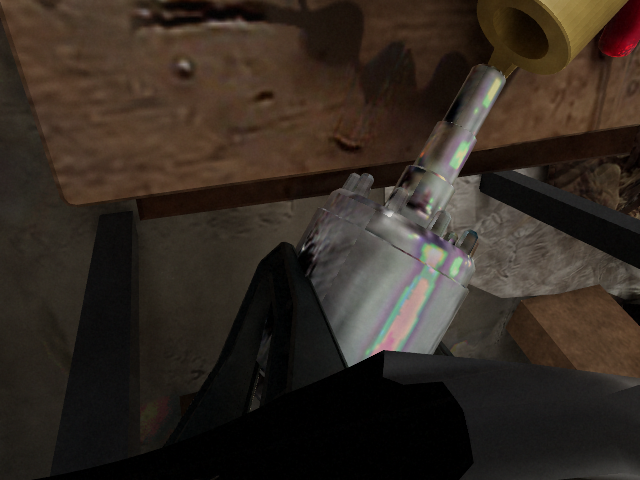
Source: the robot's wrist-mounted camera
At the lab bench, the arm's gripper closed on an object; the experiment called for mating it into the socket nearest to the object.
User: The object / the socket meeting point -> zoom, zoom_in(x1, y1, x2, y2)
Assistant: zoom_in(260, 0, 560, 300)
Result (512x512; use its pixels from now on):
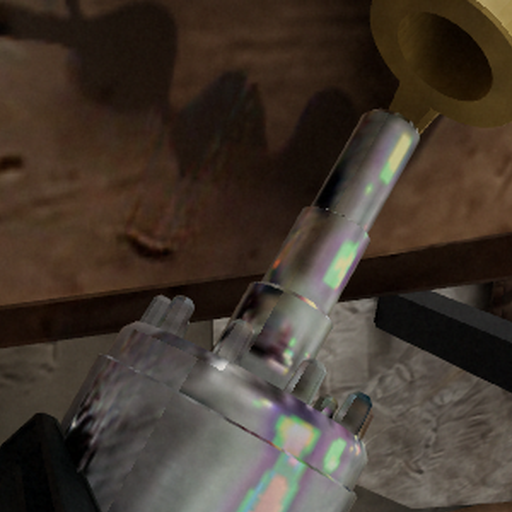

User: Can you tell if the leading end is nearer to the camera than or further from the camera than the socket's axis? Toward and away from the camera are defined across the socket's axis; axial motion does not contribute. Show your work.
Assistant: Leading end at (392, 124), socket at (443, 58)
Gap along the axis ≈ 10.0 mm
Pushed straight in, it lands at (431, 83)
Its miss has a component of 26.7 px further from the camera
Scale that way ≈ 3.11 px/mm
Offset = 26.7 / 3.11 = 8.6 mm
Answer: further

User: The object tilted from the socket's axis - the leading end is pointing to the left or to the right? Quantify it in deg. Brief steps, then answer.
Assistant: Leading end at (392, 124)
50 mm back along its center line: (259, 362)
If it were straight, that would be at (206, 326)
The difference has a component of 62.6 px to the right
At about 5.32 px/mm, that's 62.6 / 5.32 = 11.8 mm
Its rear end leans asin(11.8 / 50) = 14° that way, so its leading end points to the left
Answer: 14° left

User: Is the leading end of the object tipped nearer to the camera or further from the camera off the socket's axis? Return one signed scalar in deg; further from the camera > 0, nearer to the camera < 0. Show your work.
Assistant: If it were straight, the object would be seen about 66° from end-on
It's seen about 65° from end-on
Its rear end leans 66 - 65 = 1° nearer to the camera, so its leading end points further from the camera
Answer: 1
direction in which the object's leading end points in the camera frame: [0.49, -0.87, -0.04]
